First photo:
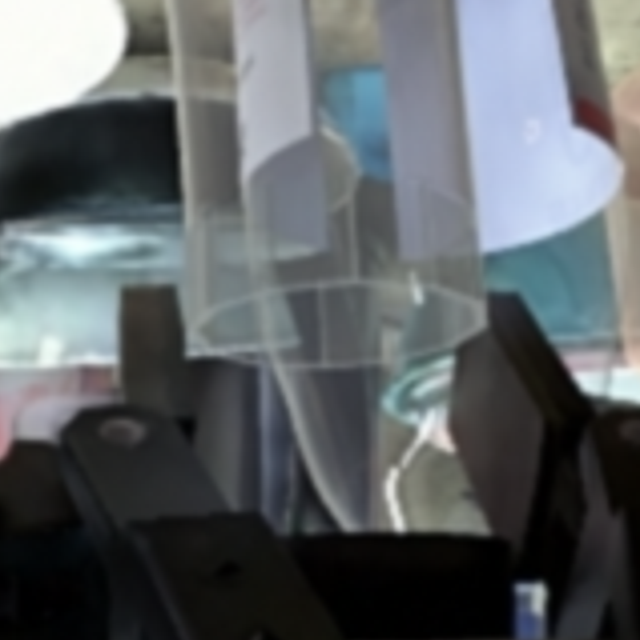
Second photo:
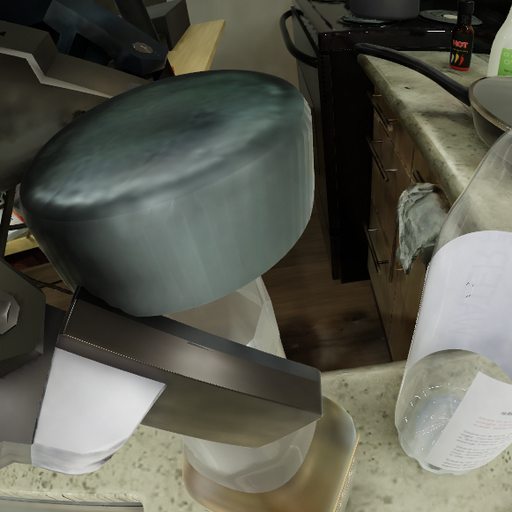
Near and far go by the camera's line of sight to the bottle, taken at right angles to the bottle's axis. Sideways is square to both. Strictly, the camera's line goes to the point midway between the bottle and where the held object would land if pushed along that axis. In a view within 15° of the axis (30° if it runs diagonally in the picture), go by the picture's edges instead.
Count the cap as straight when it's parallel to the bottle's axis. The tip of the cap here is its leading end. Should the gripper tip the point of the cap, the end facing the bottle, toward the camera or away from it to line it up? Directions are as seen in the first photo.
Away from it
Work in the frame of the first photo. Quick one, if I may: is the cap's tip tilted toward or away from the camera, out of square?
Toward
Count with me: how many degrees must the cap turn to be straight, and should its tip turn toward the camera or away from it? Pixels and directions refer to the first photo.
2 degrees, away from the camera.
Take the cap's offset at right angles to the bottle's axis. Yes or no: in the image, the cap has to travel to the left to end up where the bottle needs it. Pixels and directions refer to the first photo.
No
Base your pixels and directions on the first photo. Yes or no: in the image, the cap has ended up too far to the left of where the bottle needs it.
Yes
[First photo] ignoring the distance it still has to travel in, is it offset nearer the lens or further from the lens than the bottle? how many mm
further from the lens, 7 mm
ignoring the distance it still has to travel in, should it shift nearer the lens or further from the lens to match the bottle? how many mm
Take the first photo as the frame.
nearer the lens, 7 mm
